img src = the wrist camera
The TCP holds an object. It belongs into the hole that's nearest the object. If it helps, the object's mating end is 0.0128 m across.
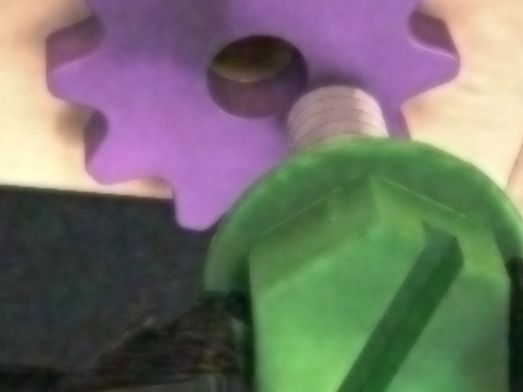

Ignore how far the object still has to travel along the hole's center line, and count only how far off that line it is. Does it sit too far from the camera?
Yes.
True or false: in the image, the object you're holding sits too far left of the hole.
False
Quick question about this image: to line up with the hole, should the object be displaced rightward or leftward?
It should be displaced leftward.
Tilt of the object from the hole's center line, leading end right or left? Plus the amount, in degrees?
right, 2°
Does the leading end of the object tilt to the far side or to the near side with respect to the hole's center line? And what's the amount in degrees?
far side, 16°
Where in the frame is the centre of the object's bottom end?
[339, 120]
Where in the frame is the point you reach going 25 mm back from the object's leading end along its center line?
[356, 200]
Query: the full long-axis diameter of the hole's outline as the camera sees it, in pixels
101 px
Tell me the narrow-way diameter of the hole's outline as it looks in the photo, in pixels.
82 px
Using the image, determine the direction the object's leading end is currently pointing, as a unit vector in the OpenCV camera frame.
[-0.03, -0.36, 0.93]
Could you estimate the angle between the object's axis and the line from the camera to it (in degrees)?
22°
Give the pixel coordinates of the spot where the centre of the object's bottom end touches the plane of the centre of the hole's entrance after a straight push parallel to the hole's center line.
[336, 109]
